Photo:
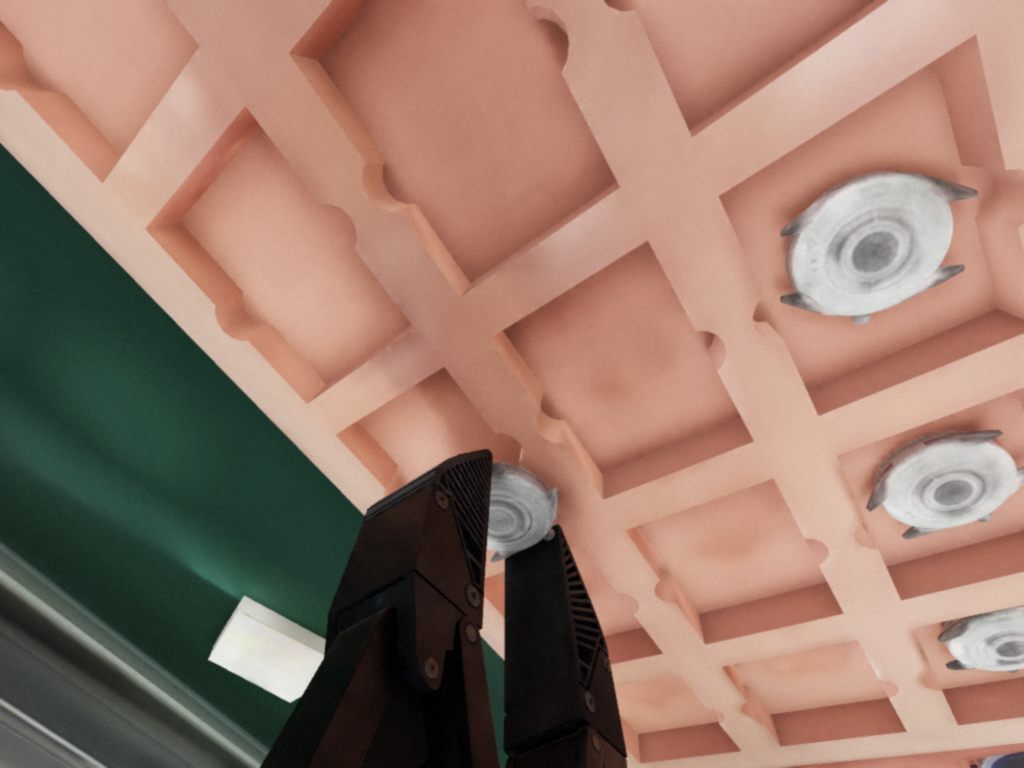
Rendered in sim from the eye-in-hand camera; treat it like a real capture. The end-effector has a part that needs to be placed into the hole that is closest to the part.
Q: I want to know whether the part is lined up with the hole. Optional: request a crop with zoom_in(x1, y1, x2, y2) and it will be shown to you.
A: zoom_in(290, 140, 890, 740)
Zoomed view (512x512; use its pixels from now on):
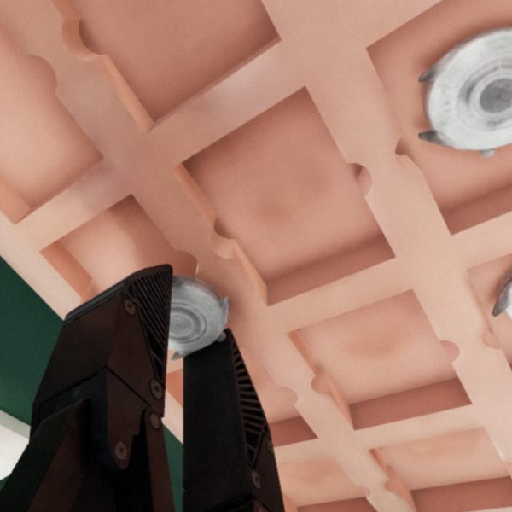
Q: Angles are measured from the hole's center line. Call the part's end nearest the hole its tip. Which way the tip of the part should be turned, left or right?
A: It should be turned to the right.
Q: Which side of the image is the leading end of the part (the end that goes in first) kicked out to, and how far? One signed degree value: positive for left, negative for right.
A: 3°
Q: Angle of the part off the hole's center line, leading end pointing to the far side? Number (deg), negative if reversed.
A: -1
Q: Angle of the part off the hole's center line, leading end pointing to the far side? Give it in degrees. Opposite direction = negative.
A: -1
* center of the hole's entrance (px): (134, 285)
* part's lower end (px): (180, 307)
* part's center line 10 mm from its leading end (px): (177, 324)
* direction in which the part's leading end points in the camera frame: [0.10, -0.51, 0.86]
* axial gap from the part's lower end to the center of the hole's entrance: 9.7 mm
